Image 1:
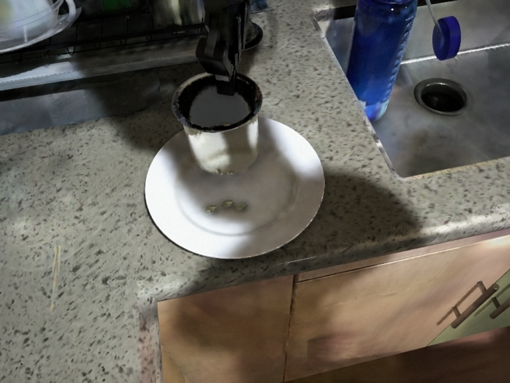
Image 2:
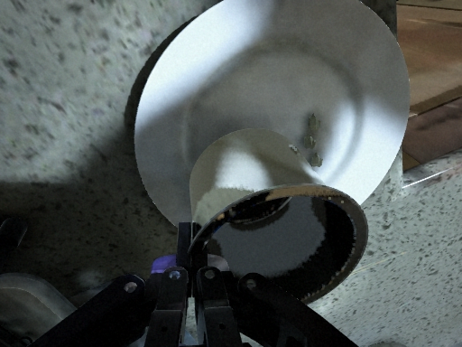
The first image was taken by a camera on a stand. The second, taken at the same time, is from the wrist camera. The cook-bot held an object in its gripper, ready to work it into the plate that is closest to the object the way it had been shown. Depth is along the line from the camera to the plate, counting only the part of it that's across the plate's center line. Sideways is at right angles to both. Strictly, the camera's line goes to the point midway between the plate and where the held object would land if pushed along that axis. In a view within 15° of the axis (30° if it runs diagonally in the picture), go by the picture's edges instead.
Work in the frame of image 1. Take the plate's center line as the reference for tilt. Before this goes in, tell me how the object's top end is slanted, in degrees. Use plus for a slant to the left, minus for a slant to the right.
+2°

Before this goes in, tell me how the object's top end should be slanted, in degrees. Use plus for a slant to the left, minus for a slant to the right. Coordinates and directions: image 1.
-2°

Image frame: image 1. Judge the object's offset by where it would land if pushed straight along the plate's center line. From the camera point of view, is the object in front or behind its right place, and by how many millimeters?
Behind, 33.0 mm

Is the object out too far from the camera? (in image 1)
Yes

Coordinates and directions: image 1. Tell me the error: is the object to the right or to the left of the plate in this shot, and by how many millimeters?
To the left, 4.9 millimeters

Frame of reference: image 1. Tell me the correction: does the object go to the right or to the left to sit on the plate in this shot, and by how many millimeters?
To the right, 4.9 millimeters
